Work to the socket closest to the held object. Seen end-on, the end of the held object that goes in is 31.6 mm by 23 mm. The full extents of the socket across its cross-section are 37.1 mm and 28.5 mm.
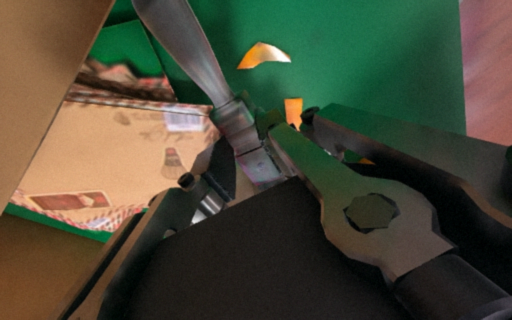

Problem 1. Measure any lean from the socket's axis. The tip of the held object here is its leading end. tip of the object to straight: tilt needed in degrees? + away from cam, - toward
+3°

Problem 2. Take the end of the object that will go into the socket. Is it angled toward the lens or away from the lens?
Toward the lens

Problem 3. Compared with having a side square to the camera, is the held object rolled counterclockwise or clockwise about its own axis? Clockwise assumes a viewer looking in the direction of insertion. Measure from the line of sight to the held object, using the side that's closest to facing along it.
clockwise

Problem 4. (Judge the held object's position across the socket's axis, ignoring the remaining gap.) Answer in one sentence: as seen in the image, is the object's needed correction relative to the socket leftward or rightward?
Its needed correction is rightward.

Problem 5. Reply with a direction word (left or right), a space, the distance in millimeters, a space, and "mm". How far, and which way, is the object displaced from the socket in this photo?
left 2.3 mm

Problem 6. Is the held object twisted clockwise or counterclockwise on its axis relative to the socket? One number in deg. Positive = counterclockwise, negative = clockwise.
-15

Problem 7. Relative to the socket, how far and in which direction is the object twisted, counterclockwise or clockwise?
It's twisted 15° clockwise.

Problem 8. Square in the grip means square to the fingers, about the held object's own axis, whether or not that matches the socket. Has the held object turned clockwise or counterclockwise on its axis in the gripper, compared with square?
clockwise

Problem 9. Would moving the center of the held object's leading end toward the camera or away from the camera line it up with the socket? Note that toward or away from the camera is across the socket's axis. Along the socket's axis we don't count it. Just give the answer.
away
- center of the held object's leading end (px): (273, 171)
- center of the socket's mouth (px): (275, 169)
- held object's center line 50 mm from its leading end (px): (240, 122)
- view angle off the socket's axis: 50 degrees
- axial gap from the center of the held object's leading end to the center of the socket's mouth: 1.6 mm
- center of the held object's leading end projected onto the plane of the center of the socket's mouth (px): (274, 172)
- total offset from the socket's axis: 3.2 mm
